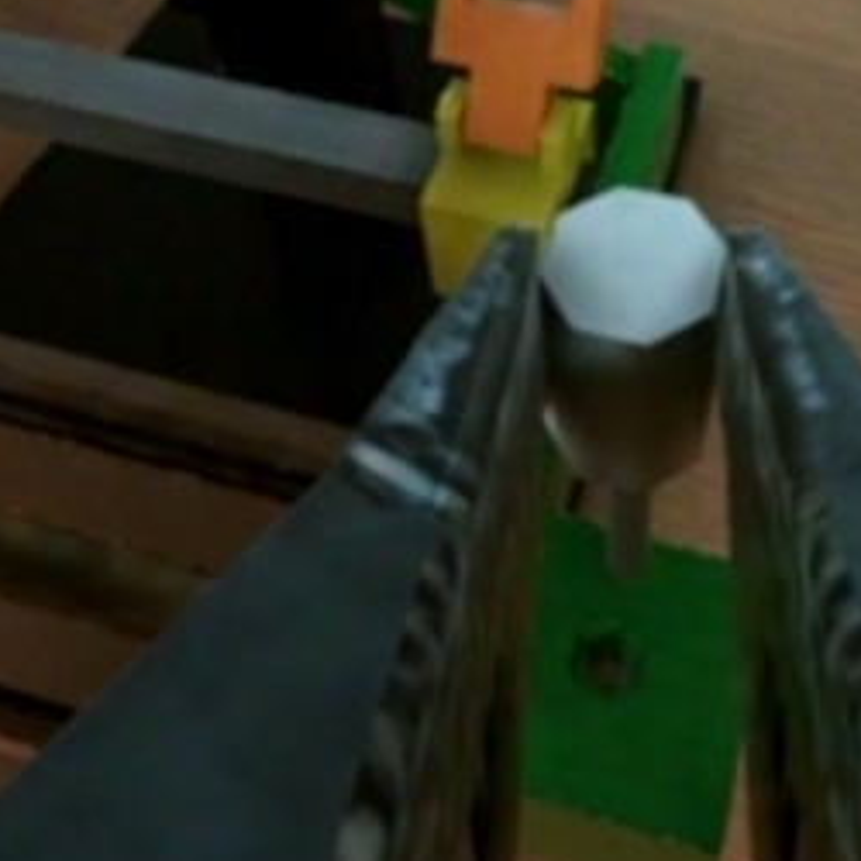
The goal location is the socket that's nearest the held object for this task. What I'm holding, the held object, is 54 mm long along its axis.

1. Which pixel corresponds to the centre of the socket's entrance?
[606, 660]
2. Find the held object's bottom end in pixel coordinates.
[627, 576]
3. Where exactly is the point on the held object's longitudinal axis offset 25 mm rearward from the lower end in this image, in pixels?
[630, 454]
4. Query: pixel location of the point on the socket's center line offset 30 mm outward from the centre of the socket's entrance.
[607, 549]
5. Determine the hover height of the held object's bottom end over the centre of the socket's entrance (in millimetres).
13
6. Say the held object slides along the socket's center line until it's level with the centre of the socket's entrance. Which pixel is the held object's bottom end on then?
[626, 622]
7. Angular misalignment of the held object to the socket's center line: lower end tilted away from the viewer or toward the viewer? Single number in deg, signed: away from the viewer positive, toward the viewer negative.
-3
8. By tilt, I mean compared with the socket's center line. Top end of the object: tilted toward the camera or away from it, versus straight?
Away
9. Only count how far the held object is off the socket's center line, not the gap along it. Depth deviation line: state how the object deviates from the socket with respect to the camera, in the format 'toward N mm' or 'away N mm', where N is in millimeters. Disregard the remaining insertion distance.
away 4 mm
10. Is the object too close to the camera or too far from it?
Too far
